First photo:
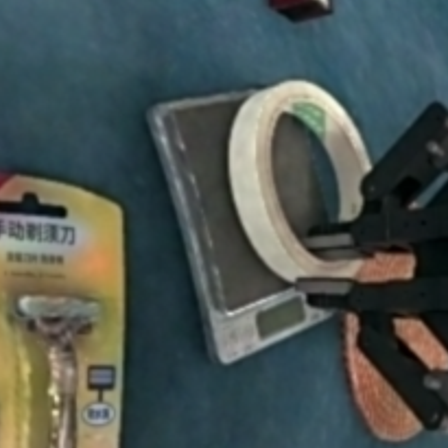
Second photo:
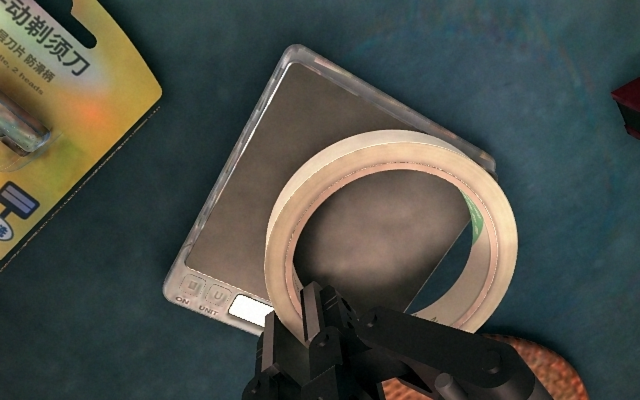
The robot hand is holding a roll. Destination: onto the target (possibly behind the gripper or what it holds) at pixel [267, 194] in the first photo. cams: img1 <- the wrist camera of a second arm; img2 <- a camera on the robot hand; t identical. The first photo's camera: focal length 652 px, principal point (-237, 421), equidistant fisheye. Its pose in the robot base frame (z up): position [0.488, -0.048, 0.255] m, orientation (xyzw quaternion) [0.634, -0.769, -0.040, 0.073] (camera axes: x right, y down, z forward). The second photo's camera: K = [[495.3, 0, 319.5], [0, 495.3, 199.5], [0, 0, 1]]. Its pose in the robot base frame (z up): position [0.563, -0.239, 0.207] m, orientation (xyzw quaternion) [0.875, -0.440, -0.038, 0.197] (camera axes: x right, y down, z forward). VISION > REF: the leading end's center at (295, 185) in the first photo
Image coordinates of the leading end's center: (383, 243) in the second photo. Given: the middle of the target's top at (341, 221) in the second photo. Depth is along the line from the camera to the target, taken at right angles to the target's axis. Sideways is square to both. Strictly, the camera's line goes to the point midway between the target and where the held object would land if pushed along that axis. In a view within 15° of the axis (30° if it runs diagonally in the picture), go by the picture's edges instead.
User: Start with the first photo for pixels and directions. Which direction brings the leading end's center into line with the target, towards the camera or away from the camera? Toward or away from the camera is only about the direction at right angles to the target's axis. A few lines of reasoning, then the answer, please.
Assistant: The first photo: leading end at (295, 185), target at (267, 194)
The second photo: leading end at (383, 243), target at (341, 221)
Let g be the gap along the axis, d the offset away from the first photo's camera, and s the offset downward in the first photo
s ≈ -2.0 mm
In the first photo it looks 16.4 mm out along the axis: 0.75 g + 0.66 d = 16.4
In the second photo it looks 13.4 mm across the axis (right is positive): 0.63 d - 0.78 s = 13.4
Solving: g = 5.3 mm, d = 18.8 mm
Answer: Towards
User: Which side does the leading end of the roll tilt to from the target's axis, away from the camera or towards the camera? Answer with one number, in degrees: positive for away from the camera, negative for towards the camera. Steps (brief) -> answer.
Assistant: If it were straight, the roll would be seen about 51° from end-on
It's seen about 49° from end-on
Its back end leans 51 - 49 = 2° towards the camera, so its leading end points away from the camera
Answer: 2
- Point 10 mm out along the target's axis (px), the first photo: (281, 191)
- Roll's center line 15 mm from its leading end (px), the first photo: (315, 181)
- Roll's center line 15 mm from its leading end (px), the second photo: (390, 260)
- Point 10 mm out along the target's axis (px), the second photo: (345, 232)
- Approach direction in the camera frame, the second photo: [-0.11, -0.38, 0.92]
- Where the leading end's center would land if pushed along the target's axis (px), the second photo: (380, 238)
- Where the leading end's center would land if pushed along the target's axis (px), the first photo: (288, 186)
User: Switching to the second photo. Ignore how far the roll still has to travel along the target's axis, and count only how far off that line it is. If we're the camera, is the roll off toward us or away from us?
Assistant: away from us
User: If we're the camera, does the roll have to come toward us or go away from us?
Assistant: toward us
